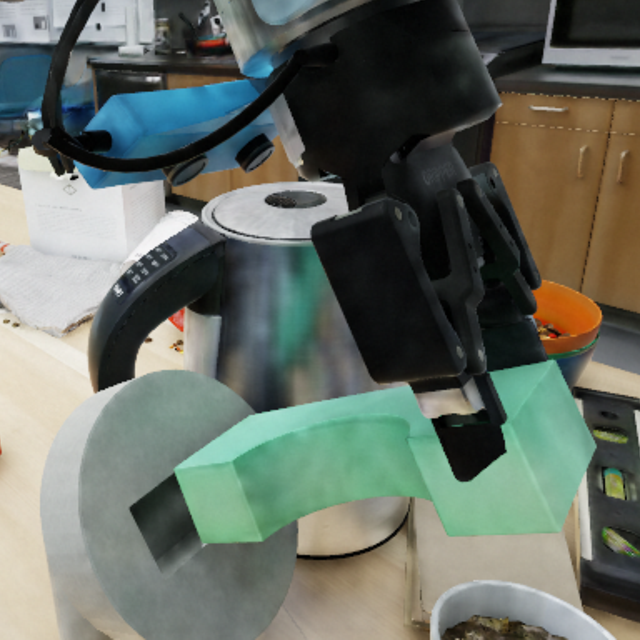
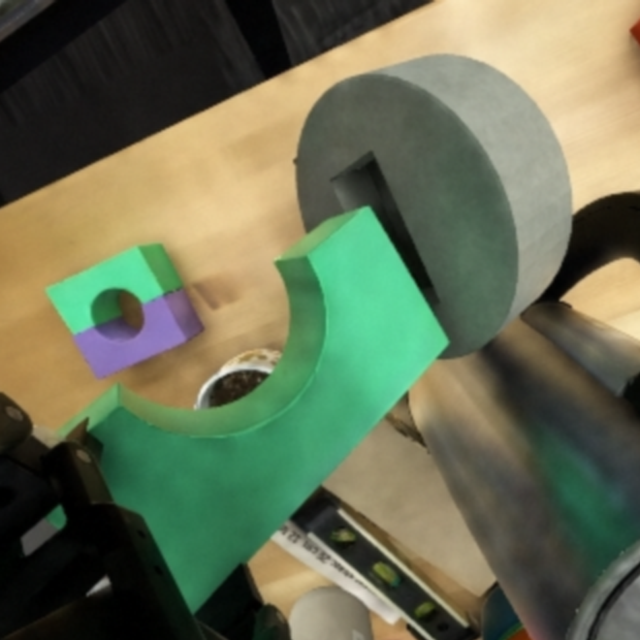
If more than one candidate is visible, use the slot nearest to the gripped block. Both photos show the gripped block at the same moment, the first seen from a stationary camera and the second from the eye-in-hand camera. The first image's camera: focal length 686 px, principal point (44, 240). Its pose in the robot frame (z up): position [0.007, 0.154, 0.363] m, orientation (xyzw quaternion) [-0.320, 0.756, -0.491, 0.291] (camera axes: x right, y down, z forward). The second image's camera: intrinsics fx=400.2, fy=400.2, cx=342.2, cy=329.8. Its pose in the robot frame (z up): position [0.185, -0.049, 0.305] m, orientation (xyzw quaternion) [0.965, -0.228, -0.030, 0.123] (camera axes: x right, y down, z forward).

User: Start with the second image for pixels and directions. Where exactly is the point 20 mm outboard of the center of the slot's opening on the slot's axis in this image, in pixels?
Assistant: (353, 256)
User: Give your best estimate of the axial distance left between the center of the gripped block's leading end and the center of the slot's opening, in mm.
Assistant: 11.4
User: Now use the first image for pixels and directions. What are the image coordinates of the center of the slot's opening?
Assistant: (196, 502)
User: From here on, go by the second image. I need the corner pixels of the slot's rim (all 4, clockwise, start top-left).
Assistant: (329, 180), (371, 148), (441, 303), (391, 310)
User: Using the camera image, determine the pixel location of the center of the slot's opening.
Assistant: (383, 239)
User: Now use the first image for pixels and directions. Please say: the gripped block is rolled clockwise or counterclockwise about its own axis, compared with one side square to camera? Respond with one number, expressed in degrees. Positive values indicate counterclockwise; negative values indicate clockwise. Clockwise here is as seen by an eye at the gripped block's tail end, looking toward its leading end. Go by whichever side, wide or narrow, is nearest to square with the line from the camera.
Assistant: 19
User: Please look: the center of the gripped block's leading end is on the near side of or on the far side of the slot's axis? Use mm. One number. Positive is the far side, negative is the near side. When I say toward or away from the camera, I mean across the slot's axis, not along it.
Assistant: 13.7
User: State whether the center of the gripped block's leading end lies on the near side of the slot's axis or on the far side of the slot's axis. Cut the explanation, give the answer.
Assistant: Far side
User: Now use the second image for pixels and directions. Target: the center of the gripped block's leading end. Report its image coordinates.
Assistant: (388, 279)
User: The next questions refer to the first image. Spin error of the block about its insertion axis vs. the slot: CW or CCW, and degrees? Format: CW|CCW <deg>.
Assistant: CW 5
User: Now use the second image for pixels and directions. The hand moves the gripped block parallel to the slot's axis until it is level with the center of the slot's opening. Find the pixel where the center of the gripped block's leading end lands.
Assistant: (404, 269)
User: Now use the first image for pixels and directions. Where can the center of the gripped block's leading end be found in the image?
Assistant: (226, 474)
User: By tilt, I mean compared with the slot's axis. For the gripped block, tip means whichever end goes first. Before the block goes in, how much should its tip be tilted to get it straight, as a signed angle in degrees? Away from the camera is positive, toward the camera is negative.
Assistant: +11°
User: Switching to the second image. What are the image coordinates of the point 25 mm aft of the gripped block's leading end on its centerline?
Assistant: (353, 312)
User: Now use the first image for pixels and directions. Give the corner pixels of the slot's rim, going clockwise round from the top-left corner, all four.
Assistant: (127, 507), (223, 434), (258, 498), (165, 580)
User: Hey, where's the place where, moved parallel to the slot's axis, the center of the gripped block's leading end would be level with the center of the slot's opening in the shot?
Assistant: (212, 476)
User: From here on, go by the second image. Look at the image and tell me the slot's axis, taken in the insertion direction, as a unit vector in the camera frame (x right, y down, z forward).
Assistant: [0.74, -0.50, 0.46]
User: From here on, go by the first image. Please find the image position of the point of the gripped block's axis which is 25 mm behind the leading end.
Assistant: (267, 469)
